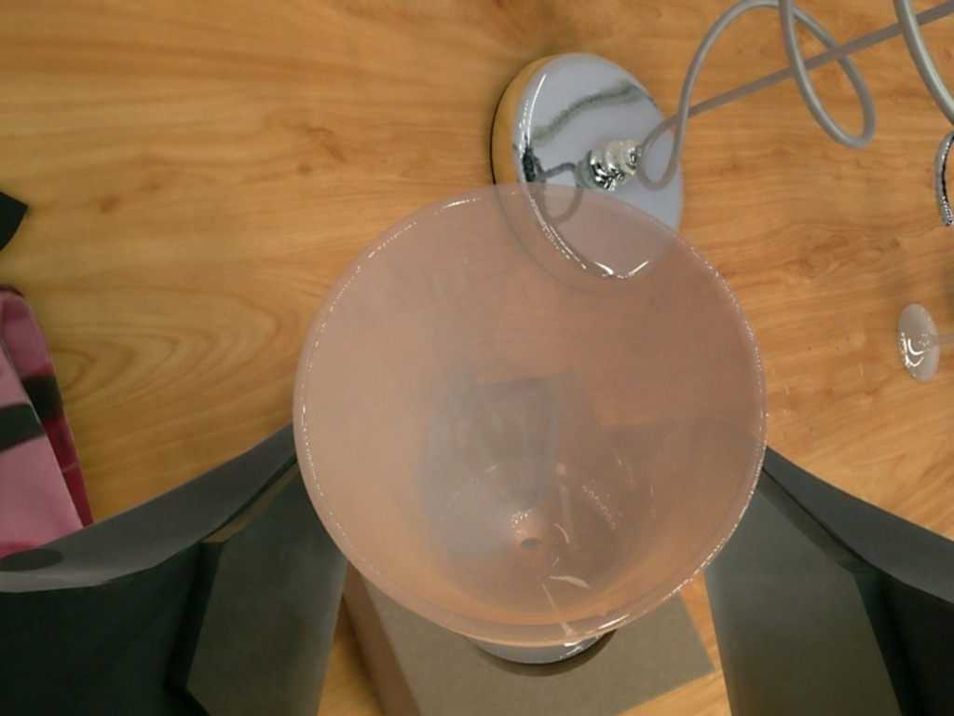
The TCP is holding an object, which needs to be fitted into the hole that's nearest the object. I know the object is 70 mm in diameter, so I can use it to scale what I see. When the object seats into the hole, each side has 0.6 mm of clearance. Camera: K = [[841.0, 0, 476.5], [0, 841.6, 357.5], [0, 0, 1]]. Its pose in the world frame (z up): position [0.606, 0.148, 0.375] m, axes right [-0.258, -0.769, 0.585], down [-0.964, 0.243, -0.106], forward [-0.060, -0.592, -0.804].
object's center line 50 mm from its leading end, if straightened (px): (533, 580)
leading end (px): (531, 556)
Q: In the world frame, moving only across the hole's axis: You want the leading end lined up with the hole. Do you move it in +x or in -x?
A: -x
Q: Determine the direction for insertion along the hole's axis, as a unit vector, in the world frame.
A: [-0.16, -0.61, -0.77]
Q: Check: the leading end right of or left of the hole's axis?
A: left
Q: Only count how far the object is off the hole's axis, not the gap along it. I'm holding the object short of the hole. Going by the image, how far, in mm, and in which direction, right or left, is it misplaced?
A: 1 mm, left
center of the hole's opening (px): (535, 581)
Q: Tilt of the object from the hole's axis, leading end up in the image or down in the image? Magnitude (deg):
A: down, 13.0°
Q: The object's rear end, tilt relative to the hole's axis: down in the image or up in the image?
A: up
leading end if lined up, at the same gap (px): (535, 596)
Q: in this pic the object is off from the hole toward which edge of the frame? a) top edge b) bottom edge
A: a
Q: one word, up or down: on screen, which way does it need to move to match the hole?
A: down
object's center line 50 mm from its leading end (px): (531, 540)
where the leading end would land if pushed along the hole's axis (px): (531, 545)
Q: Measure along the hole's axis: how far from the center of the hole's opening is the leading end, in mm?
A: Can't tell exactly from nearly end-on: roughly 19 to 53 mm. A side view would help.
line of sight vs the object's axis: 5.1°
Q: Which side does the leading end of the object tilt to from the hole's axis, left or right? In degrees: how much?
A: right, 0.5°
